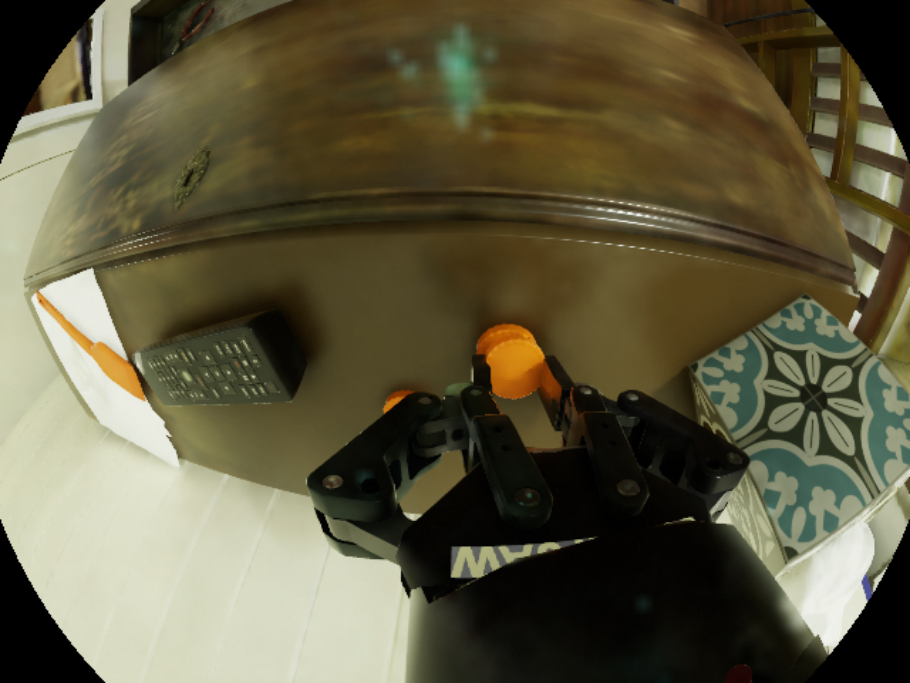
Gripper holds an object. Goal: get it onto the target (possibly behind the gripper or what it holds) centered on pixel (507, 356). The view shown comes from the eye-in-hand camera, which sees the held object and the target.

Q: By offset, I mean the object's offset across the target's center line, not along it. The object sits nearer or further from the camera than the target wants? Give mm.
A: Further, 1.7 mm.
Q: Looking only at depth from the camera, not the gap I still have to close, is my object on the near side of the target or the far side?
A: It's on the far side.
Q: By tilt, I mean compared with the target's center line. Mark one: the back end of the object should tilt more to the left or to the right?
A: left
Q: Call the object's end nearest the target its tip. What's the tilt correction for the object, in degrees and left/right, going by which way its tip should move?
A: 6° right
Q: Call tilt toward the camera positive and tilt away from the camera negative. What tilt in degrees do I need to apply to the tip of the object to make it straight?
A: +14°
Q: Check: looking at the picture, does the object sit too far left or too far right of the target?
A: Too far right
